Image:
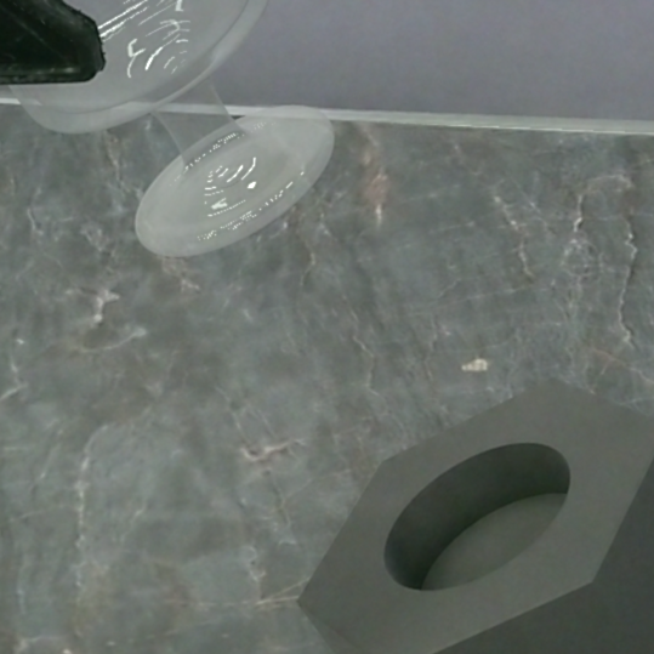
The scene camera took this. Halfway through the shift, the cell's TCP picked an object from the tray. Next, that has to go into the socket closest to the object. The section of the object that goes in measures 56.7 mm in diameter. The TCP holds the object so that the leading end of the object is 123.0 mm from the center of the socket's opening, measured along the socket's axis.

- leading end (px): (238, 187)
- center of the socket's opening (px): (475, 514)
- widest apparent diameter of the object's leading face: 222 px
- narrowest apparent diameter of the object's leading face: 95 px
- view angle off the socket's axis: 58 deg
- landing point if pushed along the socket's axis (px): (469, 530)
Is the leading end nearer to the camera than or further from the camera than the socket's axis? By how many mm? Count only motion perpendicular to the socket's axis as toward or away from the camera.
5.1 mm nearer
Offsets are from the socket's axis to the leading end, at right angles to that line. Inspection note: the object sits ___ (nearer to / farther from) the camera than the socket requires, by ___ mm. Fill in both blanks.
Nearer to, 5.1 mm
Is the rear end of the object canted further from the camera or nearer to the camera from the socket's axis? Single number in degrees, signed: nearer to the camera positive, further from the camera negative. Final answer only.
6
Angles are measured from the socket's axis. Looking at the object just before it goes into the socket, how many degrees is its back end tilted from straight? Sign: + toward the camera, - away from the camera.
+6°
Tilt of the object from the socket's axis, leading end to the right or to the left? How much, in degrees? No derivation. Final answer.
2 deg left
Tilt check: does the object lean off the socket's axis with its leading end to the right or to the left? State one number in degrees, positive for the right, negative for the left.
-2
